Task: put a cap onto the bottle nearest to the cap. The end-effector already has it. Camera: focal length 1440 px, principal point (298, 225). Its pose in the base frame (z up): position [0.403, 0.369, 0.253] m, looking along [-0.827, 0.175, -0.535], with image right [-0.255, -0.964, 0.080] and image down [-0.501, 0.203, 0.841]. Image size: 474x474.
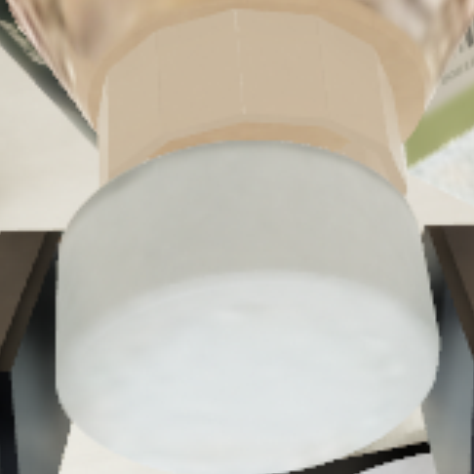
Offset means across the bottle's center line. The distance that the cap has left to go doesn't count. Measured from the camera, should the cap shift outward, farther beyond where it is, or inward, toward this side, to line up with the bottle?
Inward

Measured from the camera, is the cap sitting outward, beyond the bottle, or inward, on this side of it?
Outward

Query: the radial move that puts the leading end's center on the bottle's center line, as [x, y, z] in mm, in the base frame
[1.5, -2.4, 0.0]

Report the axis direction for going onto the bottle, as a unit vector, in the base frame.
[0.00, 0.00, -1.00]

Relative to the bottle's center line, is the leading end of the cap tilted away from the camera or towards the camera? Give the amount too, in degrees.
Away, 5°

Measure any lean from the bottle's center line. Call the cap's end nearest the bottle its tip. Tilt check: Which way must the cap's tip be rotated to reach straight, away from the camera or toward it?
The tip must be rotated 5° toward the camera.

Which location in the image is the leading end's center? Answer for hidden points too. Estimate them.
(239, 255)

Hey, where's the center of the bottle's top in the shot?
(254, 205)

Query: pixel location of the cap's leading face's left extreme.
(57, 270)

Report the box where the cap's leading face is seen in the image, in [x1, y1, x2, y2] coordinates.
[58, 136, 419, 354]

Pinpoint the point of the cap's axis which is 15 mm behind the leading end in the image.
(249, 374)

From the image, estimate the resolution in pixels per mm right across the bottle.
9.2

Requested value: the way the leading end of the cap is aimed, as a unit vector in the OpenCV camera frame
[-0.09, -0.79, 0.61]

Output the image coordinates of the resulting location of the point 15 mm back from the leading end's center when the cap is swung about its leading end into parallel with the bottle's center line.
(248, 381)

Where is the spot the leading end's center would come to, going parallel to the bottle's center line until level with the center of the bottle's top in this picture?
(237, 217)

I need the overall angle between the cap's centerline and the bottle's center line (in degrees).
5°
